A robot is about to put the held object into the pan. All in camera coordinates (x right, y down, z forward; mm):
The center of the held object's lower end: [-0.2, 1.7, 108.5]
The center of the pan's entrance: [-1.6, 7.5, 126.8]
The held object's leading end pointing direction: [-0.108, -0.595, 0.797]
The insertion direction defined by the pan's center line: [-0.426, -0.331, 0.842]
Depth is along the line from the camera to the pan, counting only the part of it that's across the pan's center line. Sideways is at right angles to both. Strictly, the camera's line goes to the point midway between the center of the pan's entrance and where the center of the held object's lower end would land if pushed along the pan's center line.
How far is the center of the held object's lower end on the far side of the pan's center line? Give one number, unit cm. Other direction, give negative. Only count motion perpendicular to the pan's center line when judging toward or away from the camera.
-1.23
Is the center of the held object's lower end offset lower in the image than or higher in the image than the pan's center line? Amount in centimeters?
higher, 0.48 cm
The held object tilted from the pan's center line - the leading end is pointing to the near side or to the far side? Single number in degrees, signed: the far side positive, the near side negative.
2
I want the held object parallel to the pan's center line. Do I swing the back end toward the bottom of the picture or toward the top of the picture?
up
